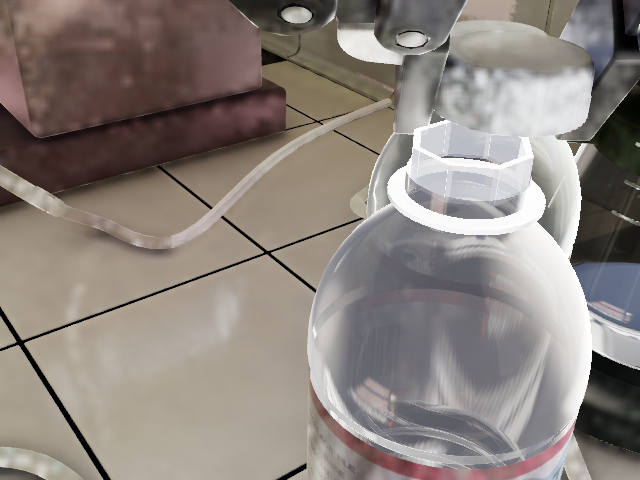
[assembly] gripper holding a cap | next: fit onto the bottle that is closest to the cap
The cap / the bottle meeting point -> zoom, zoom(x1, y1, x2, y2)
zoom(280, 0, 610, 330)
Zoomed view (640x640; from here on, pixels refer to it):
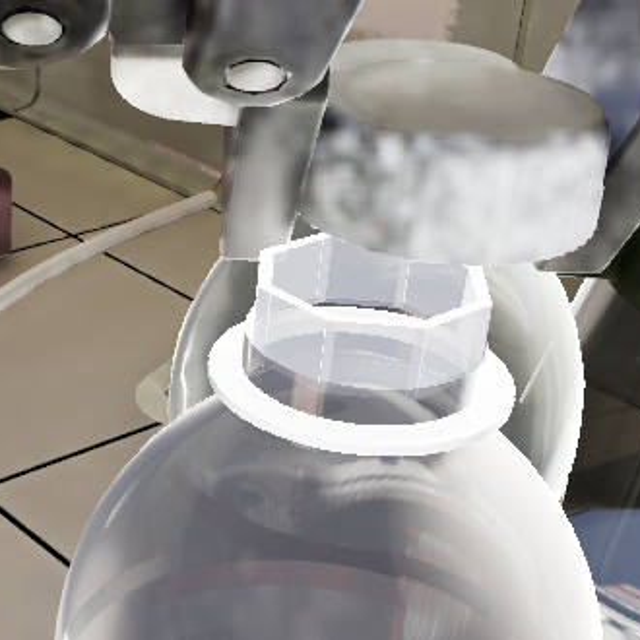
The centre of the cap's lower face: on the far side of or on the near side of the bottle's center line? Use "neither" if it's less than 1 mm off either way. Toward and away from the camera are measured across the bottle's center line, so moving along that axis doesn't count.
Far side
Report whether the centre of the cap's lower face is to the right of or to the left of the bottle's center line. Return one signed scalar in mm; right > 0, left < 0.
6
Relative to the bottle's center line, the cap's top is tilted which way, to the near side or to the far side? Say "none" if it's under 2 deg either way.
none
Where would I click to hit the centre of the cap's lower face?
(439, 208)
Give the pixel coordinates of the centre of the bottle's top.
(372, 276)
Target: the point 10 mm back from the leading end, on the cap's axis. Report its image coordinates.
(454, 110)
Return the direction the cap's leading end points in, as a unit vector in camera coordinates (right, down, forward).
[-0.02, 0.86, 0.51]
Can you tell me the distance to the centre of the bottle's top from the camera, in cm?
15.3 cm
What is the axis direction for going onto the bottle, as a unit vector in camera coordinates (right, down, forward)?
[-0.02, 0.85, 0.52]
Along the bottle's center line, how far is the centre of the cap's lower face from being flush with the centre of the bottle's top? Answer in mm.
7 mm
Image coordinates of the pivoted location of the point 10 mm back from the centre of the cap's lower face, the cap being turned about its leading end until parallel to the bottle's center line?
(454, 110)
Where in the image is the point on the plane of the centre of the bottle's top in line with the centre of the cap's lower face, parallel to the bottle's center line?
(429, 272)
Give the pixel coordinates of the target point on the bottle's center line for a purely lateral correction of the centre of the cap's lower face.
(381, 211)
